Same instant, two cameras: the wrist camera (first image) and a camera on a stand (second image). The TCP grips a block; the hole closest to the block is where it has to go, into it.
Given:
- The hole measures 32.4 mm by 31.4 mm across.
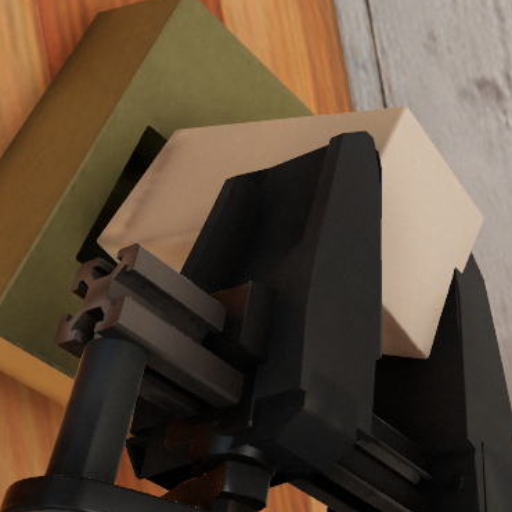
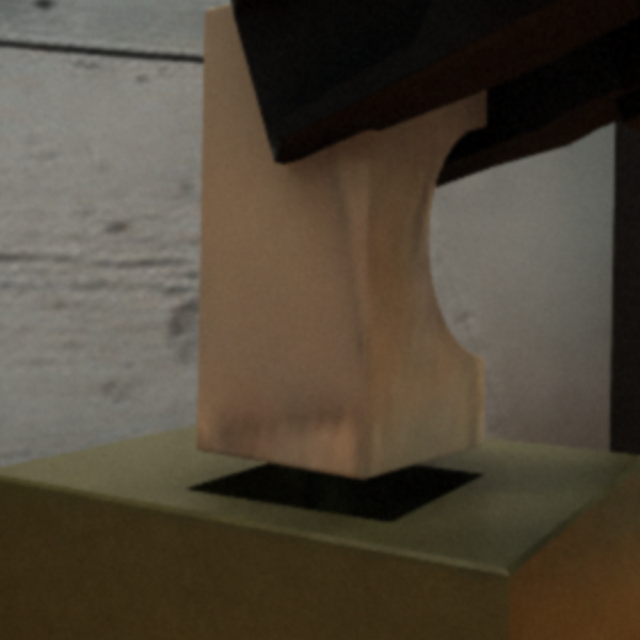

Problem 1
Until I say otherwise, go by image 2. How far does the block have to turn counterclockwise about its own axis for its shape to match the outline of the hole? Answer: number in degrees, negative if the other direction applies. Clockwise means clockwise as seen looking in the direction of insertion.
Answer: 9
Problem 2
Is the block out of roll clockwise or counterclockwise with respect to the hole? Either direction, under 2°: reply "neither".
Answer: Clockwise
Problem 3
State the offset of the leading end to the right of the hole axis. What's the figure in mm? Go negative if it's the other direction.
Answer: 0.1
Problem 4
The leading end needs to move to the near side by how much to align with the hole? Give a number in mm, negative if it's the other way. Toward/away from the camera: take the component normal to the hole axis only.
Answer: 0.1
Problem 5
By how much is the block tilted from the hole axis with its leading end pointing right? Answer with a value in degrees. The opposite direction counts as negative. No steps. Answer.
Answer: 0
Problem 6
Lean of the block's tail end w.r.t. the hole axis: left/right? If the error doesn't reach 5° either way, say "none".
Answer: none
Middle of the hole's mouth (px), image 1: (165, 227)
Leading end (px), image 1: (179, 228)
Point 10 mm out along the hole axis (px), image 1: (195, 228)
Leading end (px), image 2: (342, 449)
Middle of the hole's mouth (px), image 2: (341, 481)
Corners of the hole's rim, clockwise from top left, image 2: (183, 489), (307, 450), (485, 474), (388, 523)
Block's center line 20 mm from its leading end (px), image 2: (344, 310)
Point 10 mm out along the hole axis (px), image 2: (342, 411)
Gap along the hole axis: 4.6 mm
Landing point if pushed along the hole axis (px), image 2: (342, 481)
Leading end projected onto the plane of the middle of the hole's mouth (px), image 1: (166, 228)
